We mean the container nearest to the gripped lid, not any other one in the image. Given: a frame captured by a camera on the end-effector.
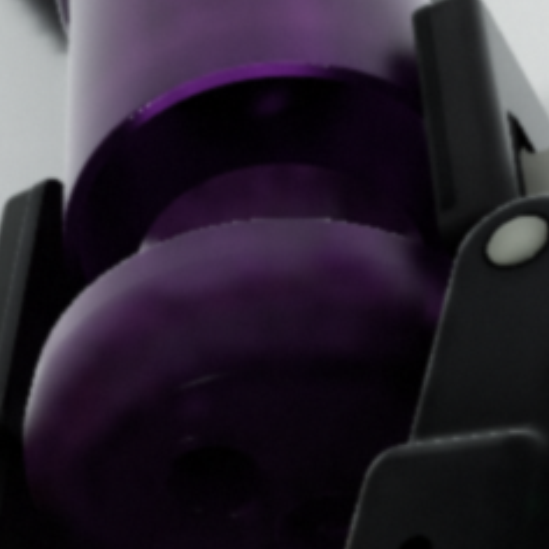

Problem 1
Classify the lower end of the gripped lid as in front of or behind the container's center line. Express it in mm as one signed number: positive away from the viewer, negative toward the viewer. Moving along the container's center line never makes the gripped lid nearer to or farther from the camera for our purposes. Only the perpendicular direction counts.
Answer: 2.3
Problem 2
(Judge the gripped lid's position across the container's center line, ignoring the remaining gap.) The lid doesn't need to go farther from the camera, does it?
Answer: No, it doesn't.
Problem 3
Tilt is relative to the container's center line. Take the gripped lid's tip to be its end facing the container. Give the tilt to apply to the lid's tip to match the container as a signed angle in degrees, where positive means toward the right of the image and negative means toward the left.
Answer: -4°
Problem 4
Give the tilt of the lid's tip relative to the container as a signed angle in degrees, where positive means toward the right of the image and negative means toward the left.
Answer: +4°
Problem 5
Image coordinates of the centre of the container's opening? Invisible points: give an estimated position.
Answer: x=278, y=242
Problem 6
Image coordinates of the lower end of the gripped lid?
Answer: x=282, y=280
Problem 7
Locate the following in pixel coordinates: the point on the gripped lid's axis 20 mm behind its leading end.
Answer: x=286, y=428
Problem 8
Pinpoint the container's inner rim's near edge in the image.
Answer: x=256, y=78
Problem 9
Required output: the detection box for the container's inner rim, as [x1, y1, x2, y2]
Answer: [79, 76, 473, 383]
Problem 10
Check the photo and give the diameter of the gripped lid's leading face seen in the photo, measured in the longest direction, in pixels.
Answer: 292 px
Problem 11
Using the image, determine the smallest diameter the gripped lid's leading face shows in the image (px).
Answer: 219 px
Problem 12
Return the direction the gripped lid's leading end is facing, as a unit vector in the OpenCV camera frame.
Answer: [-0.02, -0.65, 0.76]
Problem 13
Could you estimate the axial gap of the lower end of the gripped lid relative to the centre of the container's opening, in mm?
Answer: 3.1 mm
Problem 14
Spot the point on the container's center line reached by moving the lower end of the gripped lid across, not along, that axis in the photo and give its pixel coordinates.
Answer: x=280, y=262
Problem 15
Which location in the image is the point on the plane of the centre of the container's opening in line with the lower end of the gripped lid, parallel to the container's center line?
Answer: x=279, y=259
